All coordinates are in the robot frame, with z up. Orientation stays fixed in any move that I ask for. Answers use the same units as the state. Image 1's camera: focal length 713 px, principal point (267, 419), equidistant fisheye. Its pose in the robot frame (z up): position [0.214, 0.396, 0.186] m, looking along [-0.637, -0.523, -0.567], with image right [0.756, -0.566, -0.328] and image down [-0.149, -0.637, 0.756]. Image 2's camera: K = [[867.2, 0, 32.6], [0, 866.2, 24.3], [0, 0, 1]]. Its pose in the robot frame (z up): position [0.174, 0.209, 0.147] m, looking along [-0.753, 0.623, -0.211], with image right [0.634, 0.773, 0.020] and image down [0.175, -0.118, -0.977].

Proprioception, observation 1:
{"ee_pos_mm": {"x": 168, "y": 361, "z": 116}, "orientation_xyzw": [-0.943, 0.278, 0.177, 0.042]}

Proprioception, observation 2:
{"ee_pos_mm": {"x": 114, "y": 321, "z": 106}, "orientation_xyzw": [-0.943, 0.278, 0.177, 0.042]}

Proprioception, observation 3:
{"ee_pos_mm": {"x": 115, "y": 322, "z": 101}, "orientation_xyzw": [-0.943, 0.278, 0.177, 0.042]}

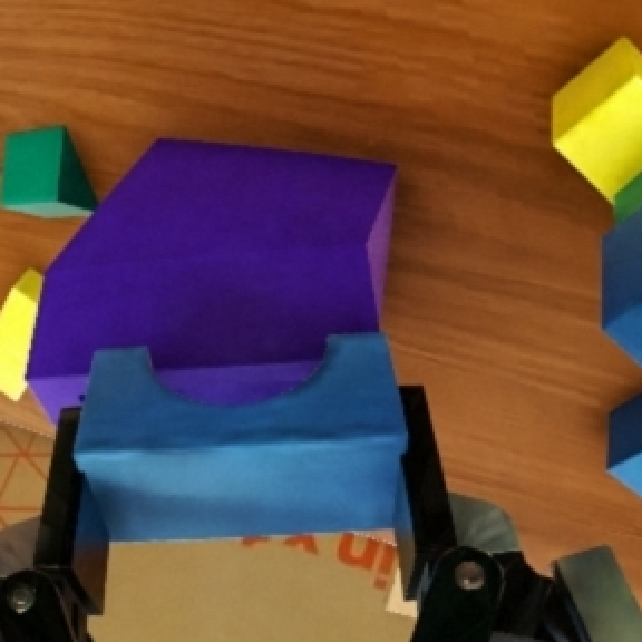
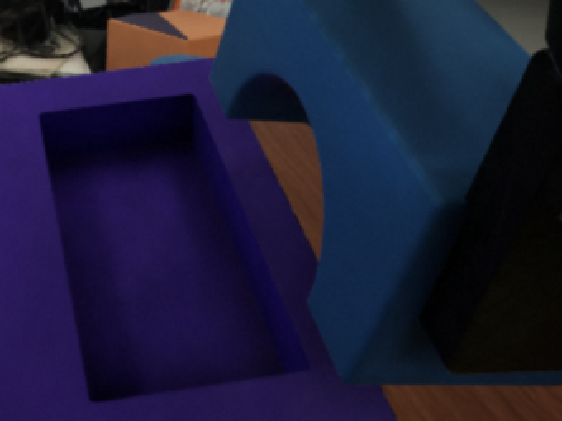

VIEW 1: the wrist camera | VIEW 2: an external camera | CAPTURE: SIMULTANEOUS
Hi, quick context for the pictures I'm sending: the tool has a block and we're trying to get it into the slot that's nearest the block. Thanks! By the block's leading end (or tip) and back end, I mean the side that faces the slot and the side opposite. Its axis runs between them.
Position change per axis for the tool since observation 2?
{"x": 1, "y": 1, "z": -5}
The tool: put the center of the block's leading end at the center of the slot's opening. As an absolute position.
{"x": 88, "y": 308, "z": 93}
